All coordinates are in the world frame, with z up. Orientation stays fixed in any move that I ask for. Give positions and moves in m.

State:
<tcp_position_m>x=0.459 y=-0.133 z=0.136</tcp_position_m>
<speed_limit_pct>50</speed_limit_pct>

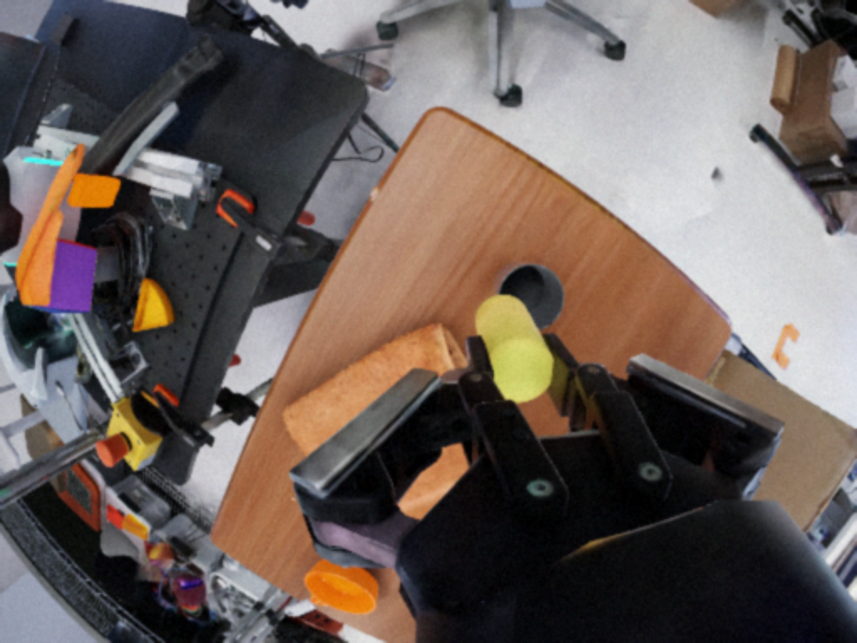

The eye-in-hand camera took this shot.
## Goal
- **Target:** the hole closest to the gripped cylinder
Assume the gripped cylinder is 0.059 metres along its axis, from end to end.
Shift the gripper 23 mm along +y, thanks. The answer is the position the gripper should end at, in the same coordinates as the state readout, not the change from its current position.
x=0.459 y=-0.110 z=0.136
